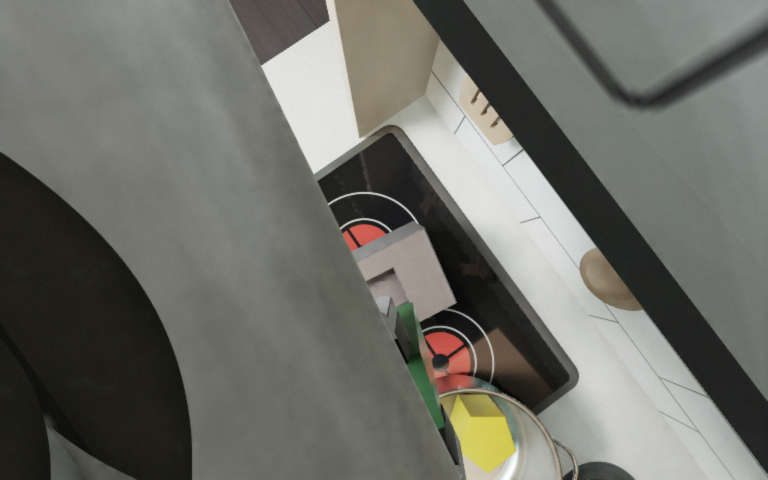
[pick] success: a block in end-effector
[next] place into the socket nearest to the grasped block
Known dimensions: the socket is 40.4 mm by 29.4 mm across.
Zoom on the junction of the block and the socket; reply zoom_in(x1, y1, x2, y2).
zoom_in(200, 150, 460, 410)
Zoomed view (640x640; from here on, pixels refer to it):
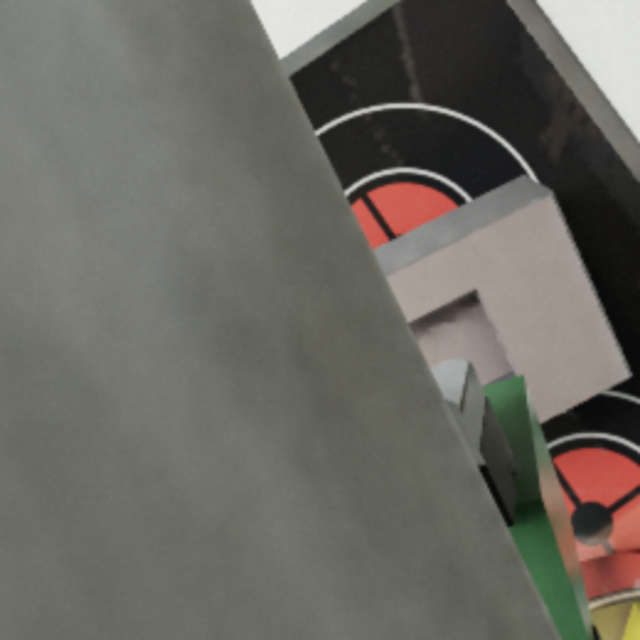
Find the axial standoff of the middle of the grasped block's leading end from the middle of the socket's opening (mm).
68.4
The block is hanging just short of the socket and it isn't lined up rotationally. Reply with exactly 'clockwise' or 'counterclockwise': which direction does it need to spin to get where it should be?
counterclockwise
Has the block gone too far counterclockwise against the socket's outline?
No
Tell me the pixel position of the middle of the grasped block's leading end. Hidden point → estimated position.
[438, 478]
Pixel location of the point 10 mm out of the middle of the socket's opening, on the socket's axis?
[434, 390]
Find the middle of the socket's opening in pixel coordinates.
[428, 374]
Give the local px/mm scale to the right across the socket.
4.0
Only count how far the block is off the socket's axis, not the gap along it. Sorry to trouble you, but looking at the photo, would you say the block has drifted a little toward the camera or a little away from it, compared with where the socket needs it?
toward
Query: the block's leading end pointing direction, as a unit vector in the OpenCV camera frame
[0.03, -0.19, 0.98]
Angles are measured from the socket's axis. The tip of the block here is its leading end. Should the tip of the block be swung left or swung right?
It should be swung left.
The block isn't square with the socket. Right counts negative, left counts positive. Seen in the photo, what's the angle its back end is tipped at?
11°
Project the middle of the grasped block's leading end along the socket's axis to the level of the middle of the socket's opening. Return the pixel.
[396, 336]
